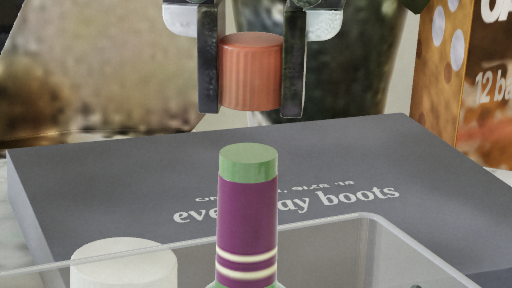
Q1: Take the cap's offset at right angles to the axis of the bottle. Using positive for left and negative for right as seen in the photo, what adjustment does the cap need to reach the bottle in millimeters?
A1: +0.8 mm

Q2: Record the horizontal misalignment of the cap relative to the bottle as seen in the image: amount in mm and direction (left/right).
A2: 0.8 mm right

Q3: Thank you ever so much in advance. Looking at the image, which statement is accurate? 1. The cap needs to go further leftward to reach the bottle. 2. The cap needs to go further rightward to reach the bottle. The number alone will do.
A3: 1

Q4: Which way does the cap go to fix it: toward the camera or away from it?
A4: Away from the camera, 4.1 mm.

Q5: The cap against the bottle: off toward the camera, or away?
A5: toward the camera

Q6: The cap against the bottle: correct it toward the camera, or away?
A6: away
